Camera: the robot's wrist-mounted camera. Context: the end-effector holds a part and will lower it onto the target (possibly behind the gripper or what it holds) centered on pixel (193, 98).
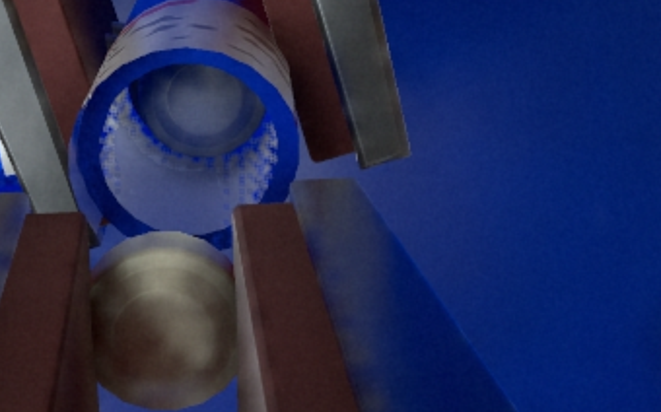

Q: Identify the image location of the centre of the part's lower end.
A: (164, 310)

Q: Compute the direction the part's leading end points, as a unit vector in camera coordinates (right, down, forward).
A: [0.01, -0.31, 0.95]

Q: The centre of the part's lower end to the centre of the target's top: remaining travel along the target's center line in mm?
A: Can't tell exactly from nearly end-on: probably 16 to 27 mm. A look from the side would settle it.

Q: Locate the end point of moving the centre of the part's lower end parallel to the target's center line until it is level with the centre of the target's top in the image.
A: (192, 183)

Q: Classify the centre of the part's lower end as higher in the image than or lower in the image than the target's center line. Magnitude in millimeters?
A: lower, 6 mm

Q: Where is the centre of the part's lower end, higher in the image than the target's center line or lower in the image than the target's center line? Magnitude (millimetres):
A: lower, 6 mm
